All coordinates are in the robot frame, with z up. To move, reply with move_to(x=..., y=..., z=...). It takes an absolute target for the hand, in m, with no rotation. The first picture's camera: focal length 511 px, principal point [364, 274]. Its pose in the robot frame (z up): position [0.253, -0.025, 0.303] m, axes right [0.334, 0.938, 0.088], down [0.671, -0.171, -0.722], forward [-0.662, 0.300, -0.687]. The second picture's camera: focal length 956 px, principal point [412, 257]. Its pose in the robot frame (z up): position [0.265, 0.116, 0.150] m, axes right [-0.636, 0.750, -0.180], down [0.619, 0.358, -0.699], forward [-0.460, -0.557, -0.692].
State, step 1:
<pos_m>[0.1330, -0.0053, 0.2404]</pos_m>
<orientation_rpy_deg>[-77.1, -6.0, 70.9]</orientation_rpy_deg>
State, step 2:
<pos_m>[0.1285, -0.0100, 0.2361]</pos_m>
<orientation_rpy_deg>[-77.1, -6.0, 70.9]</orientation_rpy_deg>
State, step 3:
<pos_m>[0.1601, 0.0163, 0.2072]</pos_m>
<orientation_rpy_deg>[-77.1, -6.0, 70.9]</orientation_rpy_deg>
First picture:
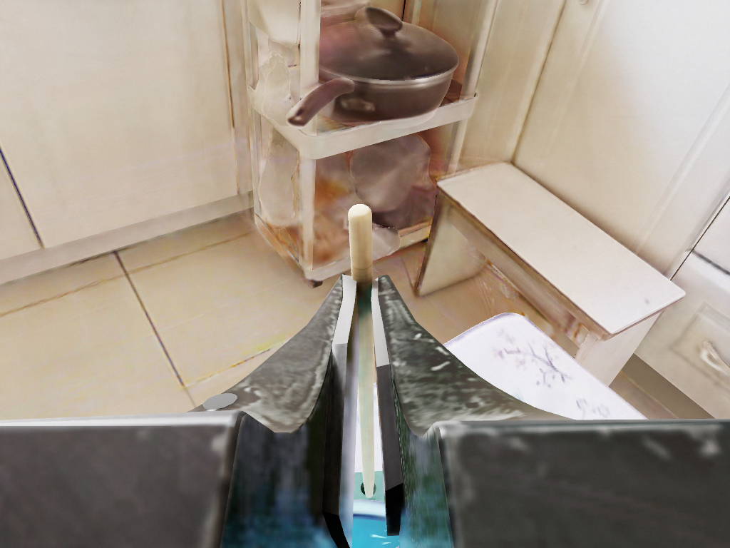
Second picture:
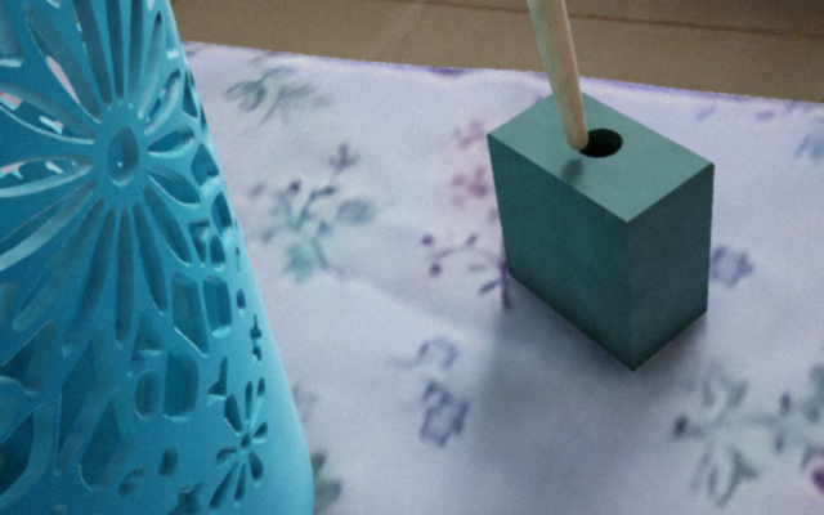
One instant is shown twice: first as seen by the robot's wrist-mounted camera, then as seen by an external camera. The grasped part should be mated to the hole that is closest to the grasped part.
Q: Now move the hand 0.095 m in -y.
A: move_to(x=0.1601, y=-0.0787, z=0.2072)
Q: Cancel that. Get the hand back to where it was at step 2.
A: move_to(x=0.1285, y=-0.0100, z=0.2361)
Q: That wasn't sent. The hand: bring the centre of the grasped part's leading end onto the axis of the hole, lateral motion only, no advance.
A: move_to(x=0.1558, y=0.0177, z=0.2072)
